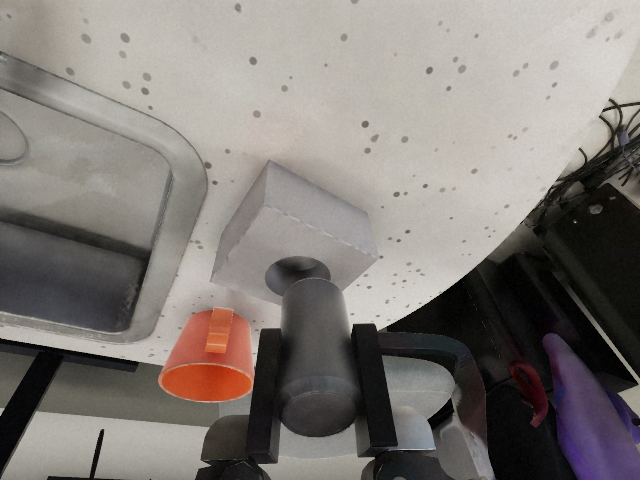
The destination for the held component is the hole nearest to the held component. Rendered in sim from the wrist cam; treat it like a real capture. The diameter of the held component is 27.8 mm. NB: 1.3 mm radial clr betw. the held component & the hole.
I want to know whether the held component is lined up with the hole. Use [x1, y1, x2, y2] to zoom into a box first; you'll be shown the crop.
[150, 210, 420, 480]
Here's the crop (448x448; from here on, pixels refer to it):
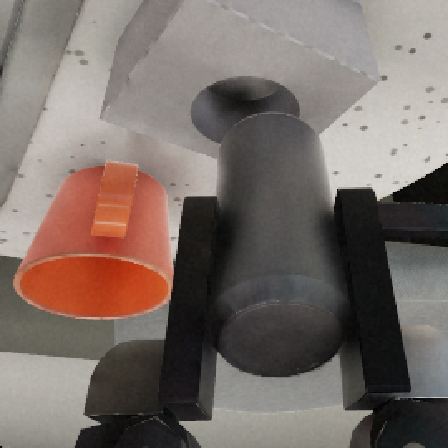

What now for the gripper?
Tilt the held component's rear end 14.4° away from the camera, pivoting on its leading end. Move the held component 6.6 mm left and 1.9 mm toward the camera. Then guide it straight in.
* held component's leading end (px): (270, 147)
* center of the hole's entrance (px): (245, 114)
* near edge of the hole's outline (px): (243, 76)
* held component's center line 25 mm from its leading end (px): (274, 217)
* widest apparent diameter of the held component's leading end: 92 px
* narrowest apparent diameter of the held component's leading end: 73 px
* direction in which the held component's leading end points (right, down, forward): [-0.05, -0.48, 0.88]
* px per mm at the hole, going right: 3.6
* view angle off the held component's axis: 39.1°
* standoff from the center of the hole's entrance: 10.2 mm
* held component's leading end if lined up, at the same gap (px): (245, 143)
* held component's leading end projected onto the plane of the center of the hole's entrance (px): (269, 117)
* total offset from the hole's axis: 6.8 mm
